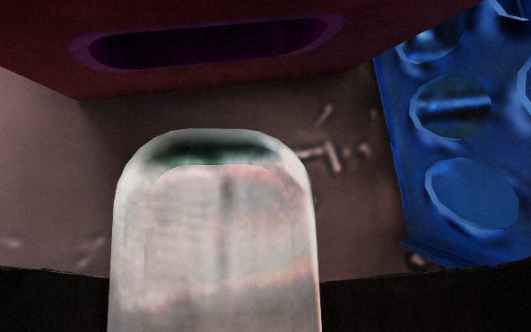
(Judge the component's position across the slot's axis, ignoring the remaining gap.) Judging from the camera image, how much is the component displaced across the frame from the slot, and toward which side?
2 mm toward the left
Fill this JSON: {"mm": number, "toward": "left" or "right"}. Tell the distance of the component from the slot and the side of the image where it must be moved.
{"mm": 2, "toward": "right"}
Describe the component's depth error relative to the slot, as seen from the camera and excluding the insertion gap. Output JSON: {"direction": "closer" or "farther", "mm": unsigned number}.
{"direction": "farther", "mm": 17}
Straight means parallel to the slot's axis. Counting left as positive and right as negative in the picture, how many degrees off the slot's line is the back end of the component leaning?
8°
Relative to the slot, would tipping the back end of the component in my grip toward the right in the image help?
Yes
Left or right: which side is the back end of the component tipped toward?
Left
